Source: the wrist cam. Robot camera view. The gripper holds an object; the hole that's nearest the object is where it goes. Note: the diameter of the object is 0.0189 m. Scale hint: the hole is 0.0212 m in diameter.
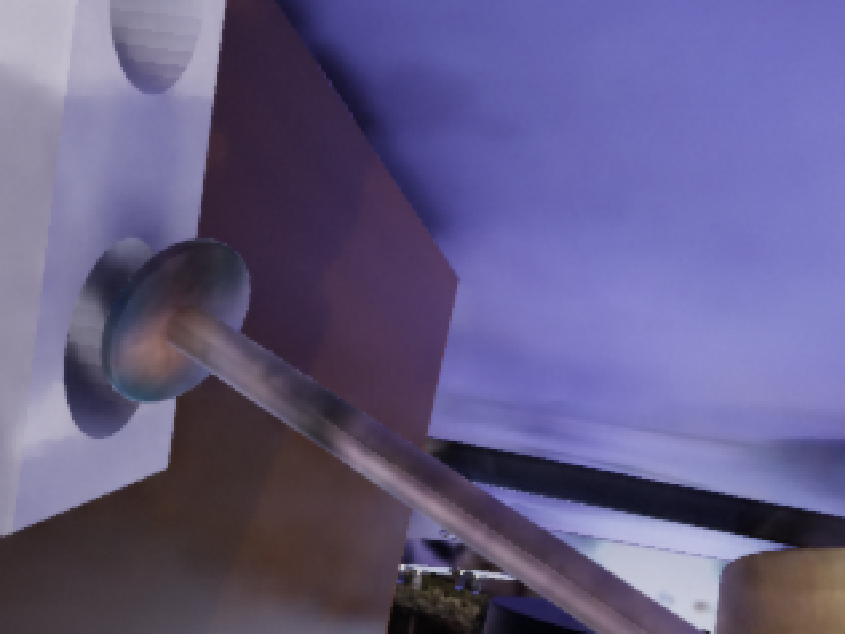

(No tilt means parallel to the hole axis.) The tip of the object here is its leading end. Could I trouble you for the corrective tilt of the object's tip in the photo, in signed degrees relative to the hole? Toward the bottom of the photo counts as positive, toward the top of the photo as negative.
+19°
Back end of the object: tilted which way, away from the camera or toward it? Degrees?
Toward the camera, 16°
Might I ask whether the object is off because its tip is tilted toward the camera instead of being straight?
No
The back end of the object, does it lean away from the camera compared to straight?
No
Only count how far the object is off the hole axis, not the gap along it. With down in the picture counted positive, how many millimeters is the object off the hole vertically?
-3 mm
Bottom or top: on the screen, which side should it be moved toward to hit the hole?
bottom
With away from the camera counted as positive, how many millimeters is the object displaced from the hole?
2 mm
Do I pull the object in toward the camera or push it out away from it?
Pull it in toward the camera, 2 mm.
